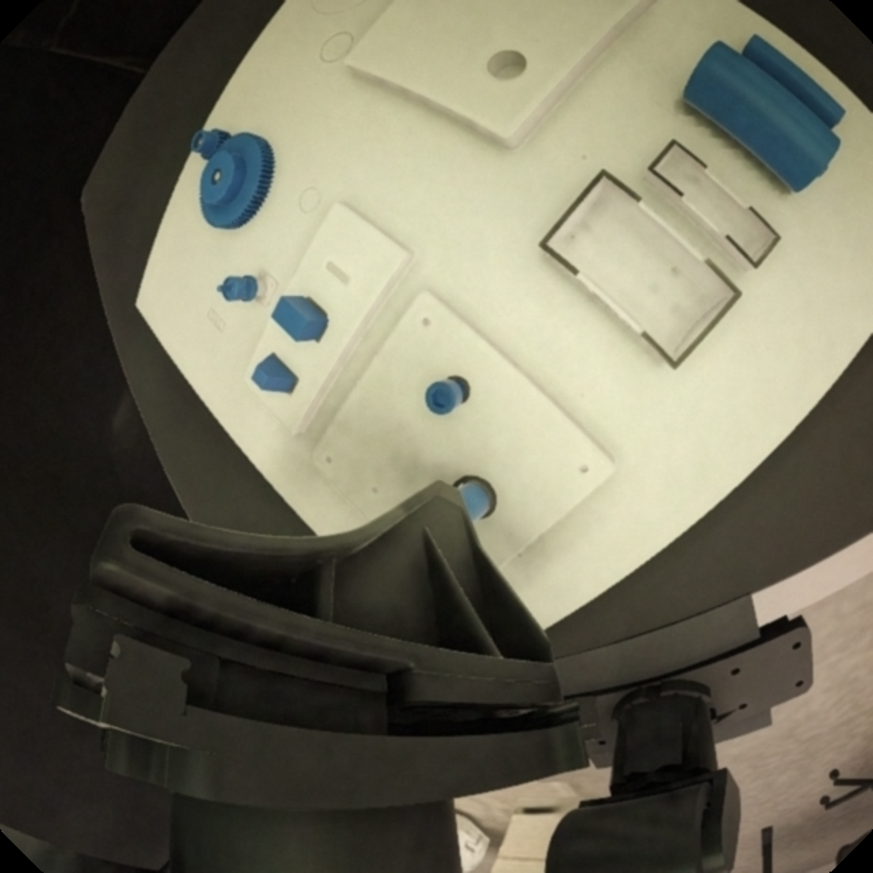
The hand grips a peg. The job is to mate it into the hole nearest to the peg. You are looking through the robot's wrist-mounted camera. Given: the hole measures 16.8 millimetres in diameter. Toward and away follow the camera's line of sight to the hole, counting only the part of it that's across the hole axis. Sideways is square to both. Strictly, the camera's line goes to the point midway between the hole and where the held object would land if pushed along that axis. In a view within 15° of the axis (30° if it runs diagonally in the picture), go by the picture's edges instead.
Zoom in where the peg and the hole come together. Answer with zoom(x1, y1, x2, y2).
zoom(420, 400, 560, 540)
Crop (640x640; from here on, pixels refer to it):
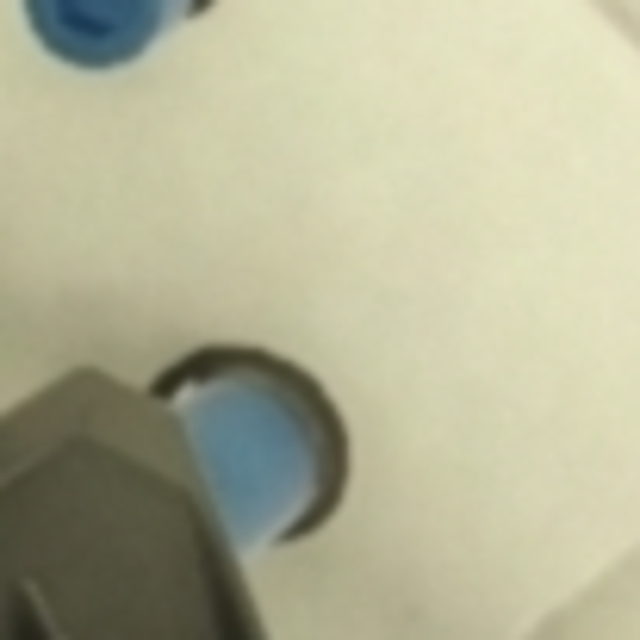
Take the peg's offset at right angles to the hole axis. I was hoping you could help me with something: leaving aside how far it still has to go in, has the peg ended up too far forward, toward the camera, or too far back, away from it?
forward
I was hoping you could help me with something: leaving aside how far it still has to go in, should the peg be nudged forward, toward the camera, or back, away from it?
back
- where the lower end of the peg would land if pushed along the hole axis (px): (257, 436)
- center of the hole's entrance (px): (244, 447)
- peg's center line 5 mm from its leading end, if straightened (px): (224, 480)
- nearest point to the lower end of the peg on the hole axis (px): (227, 469)
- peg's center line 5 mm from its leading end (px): (220, 472)
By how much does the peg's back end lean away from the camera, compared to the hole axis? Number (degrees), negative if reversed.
-4
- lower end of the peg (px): (240, 458)
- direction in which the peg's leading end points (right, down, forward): [0.47, -0.13, 0.87]
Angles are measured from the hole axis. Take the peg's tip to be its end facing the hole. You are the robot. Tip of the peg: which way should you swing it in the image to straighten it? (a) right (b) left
b
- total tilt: 10°
